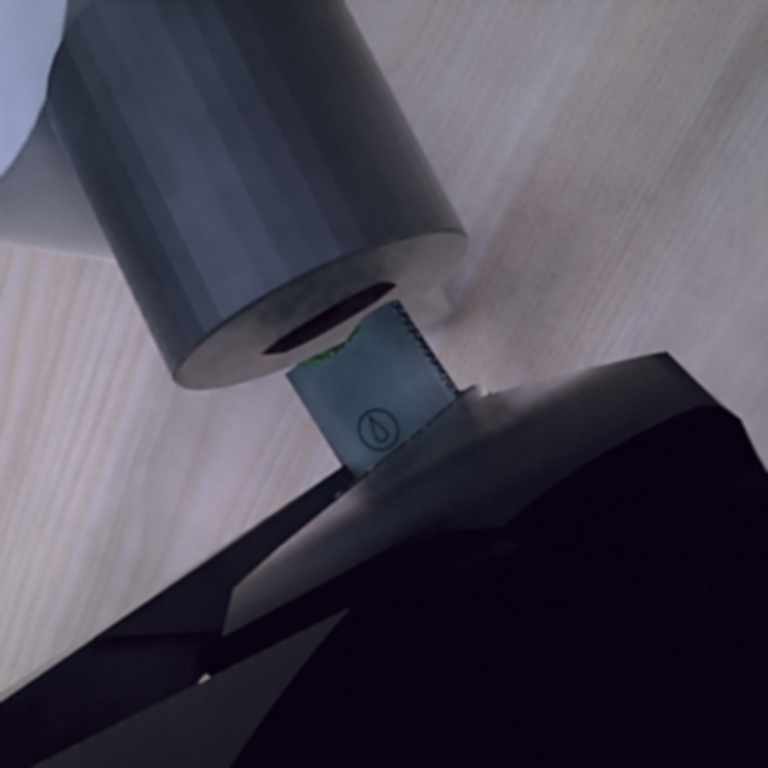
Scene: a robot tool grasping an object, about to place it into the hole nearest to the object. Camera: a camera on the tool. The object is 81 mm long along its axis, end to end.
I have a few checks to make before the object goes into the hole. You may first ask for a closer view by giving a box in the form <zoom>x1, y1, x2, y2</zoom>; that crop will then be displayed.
<zoom>210, 210, 490, 490</zoom>
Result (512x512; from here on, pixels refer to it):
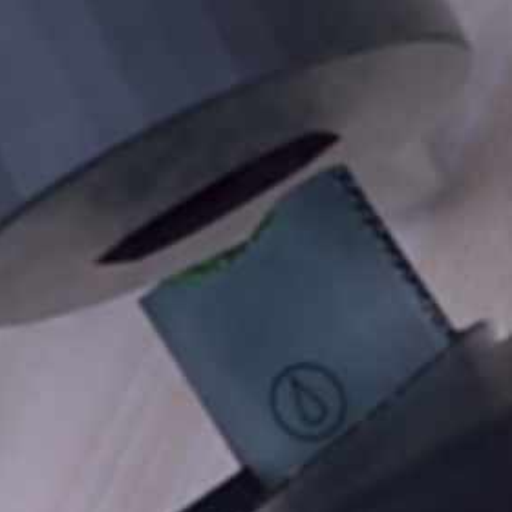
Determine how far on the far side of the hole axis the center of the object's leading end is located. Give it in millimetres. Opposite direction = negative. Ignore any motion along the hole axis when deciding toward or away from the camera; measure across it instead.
1
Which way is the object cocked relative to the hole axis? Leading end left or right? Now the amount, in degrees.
left, 6°
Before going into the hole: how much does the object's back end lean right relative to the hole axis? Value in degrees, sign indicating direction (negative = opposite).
6
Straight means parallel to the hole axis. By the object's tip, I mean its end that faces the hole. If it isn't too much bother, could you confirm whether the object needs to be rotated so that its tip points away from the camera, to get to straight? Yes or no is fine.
Yes
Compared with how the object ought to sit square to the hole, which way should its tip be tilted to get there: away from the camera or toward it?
Away from the camera
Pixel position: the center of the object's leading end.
(241, 233)
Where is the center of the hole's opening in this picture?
(217, 201)
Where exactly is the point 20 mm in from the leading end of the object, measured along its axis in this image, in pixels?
(352, 406)
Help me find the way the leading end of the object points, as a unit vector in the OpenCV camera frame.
[-0.54, -0.84, 0.01]
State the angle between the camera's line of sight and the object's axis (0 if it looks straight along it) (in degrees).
83°
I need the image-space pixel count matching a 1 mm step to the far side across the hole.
2.3
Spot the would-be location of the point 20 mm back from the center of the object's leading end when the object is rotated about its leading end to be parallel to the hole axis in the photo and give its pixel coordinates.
(333, 417)
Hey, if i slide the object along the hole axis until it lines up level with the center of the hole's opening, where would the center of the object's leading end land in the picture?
(225, 200)
